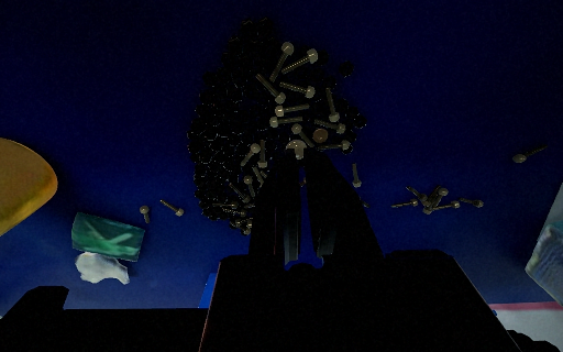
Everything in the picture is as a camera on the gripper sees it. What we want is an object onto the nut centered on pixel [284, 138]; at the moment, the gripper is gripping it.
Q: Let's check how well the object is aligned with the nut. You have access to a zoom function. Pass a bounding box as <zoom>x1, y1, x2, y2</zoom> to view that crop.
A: <zoom>240, 60, 350, 170</zoom>
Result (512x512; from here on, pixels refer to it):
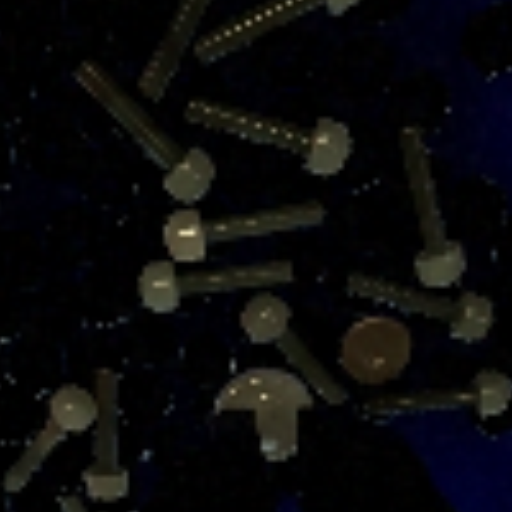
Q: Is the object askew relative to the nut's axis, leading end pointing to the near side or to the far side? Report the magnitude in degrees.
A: Hard to tell from this view: somewhere between 30 deg to the near side and 2 deg to the far side. I'd look again from closer, or from another side.
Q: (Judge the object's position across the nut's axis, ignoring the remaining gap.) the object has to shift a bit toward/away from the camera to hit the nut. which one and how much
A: away, 4.3 mm
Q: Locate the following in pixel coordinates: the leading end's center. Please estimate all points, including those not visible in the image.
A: (262, 412)
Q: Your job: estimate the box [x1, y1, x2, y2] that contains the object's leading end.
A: [213, 367, 312, 455]
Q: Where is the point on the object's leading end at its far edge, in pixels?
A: (267, 455)
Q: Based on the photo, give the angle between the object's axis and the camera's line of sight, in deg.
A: 29
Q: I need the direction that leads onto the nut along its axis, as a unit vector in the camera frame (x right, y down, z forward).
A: [-0.02, -0.56, 0.83]
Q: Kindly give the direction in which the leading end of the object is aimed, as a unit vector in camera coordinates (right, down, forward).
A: [-0.02, -0.59, 0.81]
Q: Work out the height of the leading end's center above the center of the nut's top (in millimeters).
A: 25.7
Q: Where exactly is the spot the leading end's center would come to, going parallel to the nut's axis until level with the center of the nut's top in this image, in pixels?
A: (247, 330)
